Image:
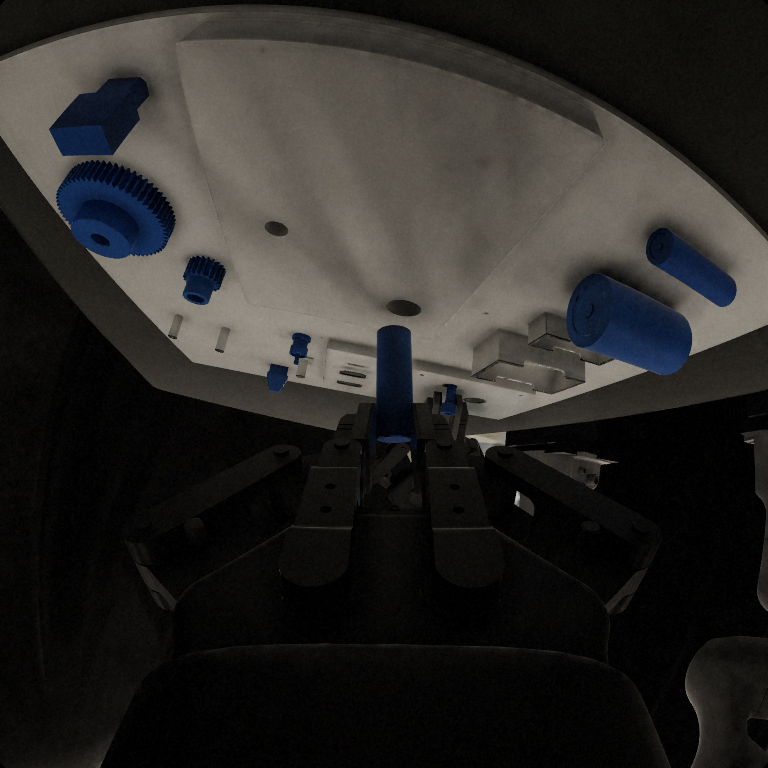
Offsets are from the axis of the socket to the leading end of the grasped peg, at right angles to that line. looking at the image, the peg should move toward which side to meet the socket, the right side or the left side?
the right side
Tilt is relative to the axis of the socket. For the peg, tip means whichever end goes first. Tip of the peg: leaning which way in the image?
Left
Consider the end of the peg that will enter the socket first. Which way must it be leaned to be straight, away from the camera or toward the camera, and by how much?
Toward the camera, 3.6°
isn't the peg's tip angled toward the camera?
no
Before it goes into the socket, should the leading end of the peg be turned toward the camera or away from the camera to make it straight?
toward
